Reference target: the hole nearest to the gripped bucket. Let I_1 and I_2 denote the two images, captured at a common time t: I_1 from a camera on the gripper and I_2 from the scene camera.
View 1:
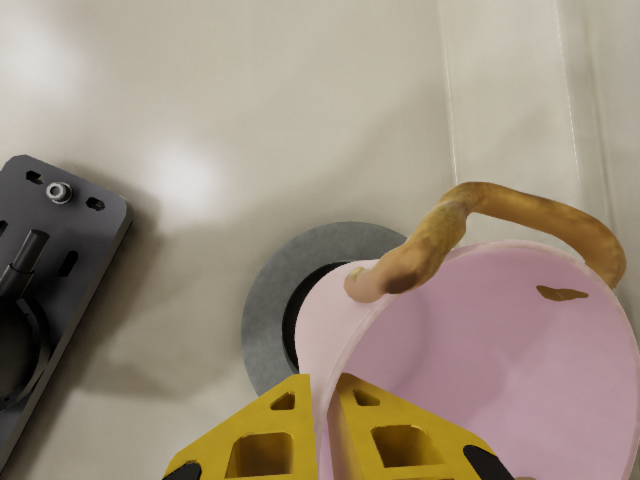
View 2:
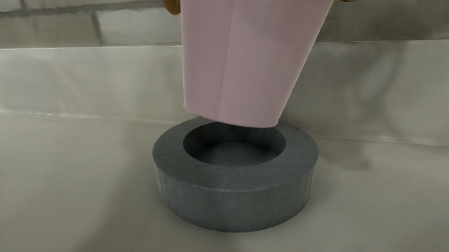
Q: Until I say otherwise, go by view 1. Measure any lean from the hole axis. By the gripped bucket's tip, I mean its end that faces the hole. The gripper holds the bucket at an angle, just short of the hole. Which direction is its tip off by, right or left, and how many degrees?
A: Left, 11 degrees
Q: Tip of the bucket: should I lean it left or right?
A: Right.
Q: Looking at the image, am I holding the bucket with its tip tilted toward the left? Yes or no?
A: Yes
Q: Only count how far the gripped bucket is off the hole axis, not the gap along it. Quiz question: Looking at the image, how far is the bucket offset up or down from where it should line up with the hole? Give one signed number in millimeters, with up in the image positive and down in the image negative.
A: +2.8 mm
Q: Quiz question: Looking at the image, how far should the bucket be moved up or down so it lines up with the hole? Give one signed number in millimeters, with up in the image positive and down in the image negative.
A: -2.8 mm
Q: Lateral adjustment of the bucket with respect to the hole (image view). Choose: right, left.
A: Left
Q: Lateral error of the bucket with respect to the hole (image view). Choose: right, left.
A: Right
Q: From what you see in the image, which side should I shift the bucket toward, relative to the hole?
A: The left
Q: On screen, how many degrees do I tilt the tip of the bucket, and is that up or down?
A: 9°, down
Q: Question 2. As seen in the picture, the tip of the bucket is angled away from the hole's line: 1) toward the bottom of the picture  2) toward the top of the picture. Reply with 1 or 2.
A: 2
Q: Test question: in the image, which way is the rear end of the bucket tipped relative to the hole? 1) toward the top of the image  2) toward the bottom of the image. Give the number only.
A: 2
